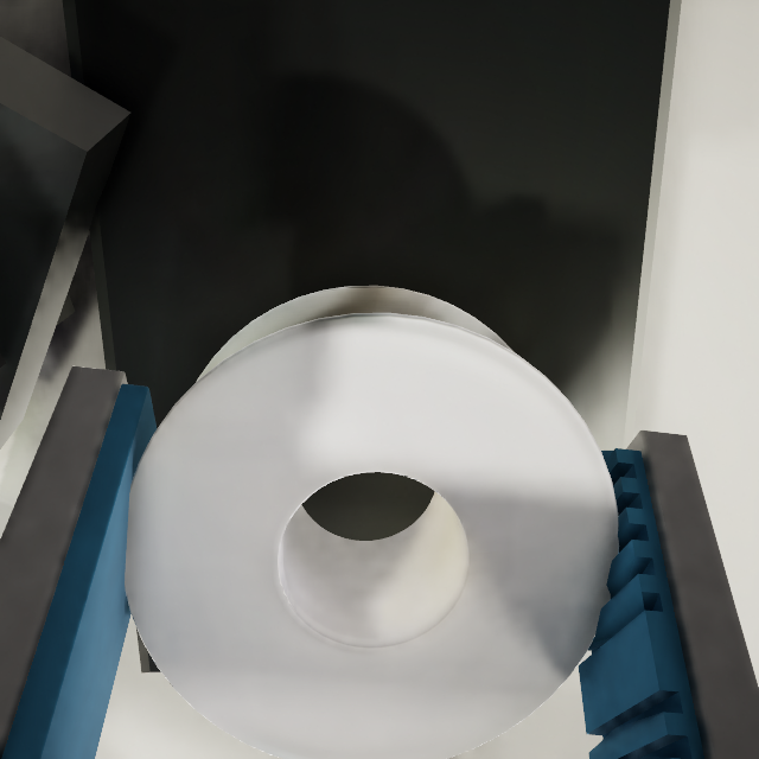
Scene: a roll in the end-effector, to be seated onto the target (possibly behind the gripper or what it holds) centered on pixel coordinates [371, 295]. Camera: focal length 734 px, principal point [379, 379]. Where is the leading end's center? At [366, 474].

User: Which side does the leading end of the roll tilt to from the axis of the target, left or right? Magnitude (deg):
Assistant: 2° left

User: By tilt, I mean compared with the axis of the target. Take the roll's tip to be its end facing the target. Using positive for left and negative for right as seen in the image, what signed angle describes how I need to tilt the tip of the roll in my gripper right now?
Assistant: -2°

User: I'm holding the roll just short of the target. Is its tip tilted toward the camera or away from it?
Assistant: Away from the camera.

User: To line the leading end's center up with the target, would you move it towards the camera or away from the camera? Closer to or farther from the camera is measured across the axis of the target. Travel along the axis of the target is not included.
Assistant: towards

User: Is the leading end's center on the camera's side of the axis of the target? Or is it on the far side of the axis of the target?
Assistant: far side
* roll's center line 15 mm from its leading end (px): [370, 515]
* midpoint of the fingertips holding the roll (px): [377, 456]
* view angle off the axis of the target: 15°
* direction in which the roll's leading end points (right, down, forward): [-0.05, -0.24, 0.97]
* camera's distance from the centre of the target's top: 13.2 cm
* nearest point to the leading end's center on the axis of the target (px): [372, 346]
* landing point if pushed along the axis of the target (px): [365, 401]
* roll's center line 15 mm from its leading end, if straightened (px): [366, 529]
